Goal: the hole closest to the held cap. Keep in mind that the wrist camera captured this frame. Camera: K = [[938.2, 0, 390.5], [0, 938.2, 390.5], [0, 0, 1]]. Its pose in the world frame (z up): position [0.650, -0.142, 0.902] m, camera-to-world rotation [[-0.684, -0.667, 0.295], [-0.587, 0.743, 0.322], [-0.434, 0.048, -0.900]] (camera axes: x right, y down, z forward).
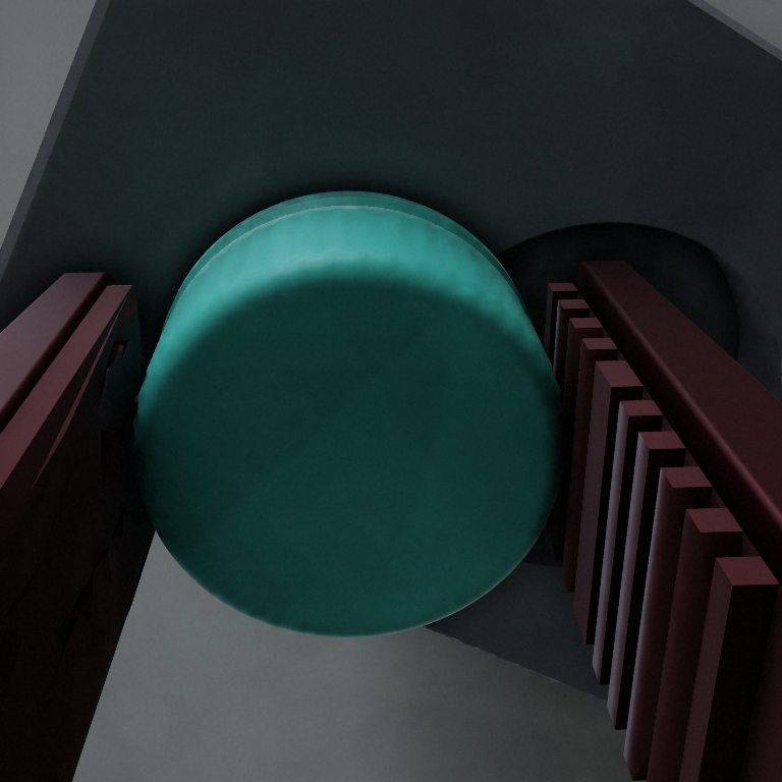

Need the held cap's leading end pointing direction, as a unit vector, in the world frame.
[0.58, 0.02, -0.82]
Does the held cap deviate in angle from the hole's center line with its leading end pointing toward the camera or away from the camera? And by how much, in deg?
1° away
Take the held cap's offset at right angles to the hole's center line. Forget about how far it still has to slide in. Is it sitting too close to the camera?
Yes
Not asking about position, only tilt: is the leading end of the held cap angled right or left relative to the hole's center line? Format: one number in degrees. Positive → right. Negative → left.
-1
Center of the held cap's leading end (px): (349, 376)
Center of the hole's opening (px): (590, 409)
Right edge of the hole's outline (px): (780, 357)
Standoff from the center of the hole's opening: 0.8 mm
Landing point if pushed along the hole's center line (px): (349, 372)
